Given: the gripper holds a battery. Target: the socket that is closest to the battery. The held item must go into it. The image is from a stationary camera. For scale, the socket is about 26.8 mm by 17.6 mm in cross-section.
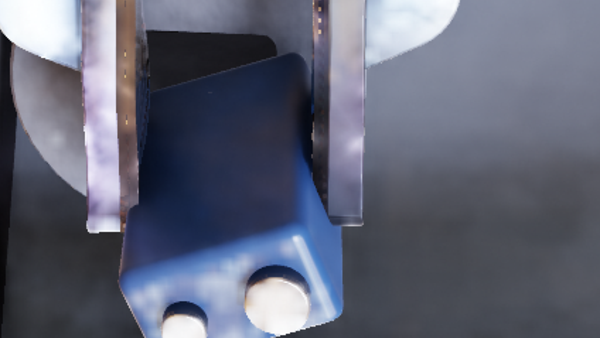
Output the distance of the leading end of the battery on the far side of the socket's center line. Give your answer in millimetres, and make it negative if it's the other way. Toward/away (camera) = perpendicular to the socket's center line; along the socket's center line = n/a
+1.4
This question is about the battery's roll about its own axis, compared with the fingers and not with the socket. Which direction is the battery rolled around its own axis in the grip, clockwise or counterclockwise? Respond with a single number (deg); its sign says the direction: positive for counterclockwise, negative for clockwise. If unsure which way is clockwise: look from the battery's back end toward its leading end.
+18
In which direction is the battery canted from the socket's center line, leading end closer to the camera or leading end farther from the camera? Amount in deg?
Farther, 1 deg
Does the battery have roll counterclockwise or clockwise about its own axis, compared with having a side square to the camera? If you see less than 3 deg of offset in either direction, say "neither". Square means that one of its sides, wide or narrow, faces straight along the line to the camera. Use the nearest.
Counterclockwise
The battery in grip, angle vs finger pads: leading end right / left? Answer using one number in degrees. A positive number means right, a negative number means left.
+1
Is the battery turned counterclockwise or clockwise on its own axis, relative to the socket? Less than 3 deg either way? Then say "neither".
Counterclockwise
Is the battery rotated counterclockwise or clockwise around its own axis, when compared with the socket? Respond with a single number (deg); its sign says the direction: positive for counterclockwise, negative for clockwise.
+20
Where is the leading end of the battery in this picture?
(240,112)
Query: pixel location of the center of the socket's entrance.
(187,82)
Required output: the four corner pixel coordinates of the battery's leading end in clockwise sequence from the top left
(140,89), (304,42), (339,136), (179,180)
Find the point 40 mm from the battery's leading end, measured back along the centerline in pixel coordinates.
(233,274)
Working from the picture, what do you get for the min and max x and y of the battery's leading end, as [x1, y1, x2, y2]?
[140, 42, 339, 180]
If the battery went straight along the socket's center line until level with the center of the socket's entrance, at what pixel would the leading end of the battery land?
(241,95)
